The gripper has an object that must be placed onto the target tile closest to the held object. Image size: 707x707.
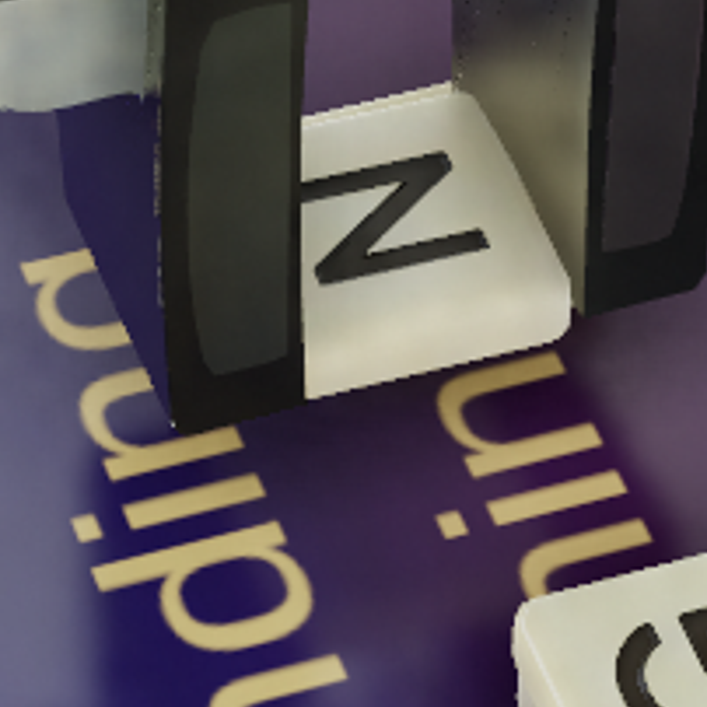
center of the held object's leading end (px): (382, 264)
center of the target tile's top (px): (428, 188)
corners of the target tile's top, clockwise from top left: (242, 124), (512, 59), (618, 252), (340, 323)
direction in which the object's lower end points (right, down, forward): [-0.04, 0.62, 0.78]
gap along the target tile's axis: 6.7 mm
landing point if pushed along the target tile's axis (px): (380, 336)
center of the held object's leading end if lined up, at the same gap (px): (430, 115)
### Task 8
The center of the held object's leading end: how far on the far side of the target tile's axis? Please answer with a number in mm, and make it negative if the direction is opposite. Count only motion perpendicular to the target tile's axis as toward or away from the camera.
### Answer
-13.6
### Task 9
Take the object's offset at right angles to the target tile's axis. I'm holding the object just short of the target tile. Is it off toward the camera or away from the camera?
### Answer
It's off toward the camera.
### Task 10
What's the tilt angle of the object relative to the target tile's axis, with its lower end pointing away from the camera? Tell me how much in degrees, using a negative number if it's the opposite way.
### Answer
1
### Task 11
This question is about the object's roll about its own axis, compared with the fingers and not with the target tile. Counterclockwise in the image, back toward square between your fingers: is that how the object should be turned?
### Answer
Yes
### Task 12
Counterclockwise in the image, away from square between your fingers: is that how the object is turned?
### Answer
No
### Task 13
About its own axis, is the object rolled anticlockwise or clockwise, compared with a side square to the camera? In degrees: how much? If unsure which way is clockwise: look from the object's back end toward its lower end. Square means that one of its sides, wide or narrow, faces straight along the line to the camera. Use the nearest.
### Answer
anticlockwise, 20°
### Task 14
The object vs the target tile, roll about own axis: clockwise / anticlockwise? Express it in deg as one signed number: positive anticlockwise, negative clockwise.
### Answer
-1
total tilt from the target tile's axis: 1°
